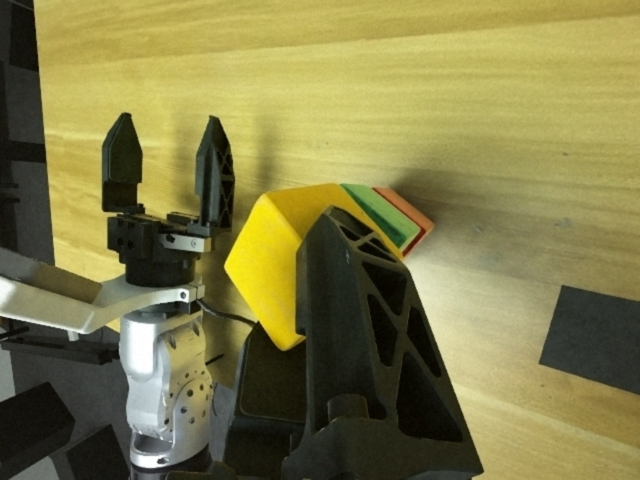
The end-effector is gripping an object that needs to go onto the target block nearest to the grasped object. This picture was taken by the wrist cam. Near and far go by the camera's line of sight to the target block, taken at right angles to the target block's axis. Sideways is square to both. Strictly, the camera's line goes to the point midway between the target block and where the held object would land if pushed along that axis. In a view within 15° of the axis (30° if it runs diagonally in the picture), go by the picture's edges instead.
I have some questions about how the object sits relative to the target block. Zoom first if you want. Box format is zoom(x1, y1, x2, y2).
zoom(220, 110, 510, 400)
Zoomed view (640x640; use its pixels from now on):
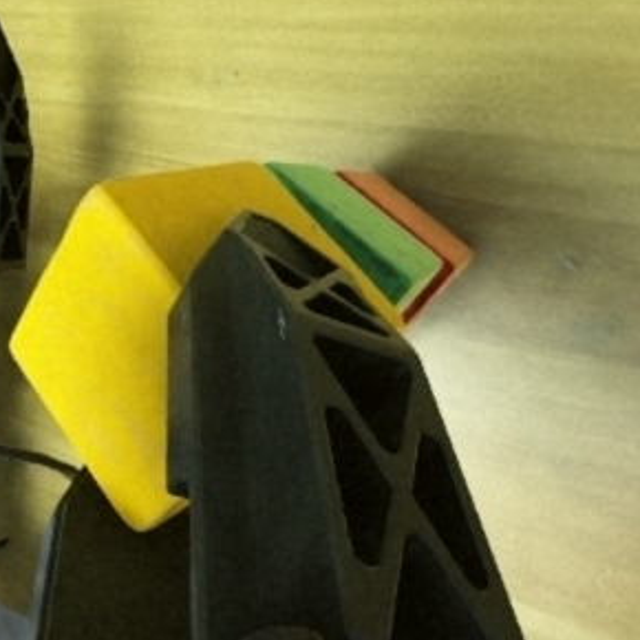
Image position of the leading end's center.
x=270, y=305
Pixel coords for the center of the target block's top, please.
x=277, y=293
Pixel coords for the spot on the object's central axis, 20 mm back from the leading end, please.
x=202, y=334
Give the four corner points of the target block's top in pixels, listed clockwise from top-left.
x=261, y=157, x=414, y=282, x=293, y=424, x=163, y=301
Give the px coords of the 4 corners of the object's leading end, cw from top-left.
x=259, y=154, x=411, y=321, x=280, y=443, x=163, y=293
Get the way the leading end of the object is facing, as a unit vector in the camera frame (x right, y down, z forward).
[0.63, -0.22, 0.74]
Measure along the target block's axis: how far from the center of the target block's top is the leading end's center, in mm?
13.8 mm
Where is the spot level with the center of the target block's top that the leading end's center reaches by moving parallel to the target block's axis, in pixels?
x=296, y=295
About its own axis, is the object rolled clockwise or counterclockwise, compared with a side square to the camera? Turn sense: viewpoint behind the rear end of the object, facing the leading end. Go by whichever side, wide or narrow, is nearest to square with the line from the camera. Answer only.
counterclockwise
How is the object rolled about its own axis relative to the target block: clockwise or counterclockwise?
clockwise
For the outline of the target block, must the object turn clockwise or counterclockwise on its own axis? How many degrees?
6 deg counterclockwise
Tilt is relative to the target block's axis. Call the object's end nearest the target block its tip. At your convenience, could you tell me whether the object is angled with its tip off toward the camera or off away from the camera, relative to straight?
Toward
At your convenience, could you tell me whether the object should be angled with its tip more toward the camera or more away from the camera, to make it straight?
Away
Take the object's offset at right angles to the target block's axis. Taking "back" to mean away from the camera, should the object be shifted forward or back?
back
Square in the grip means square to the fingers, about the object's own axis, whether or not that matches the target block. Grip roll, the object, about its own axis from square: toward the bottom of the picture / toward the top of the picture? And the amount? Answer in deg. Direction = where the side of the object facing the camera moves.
5 deg down
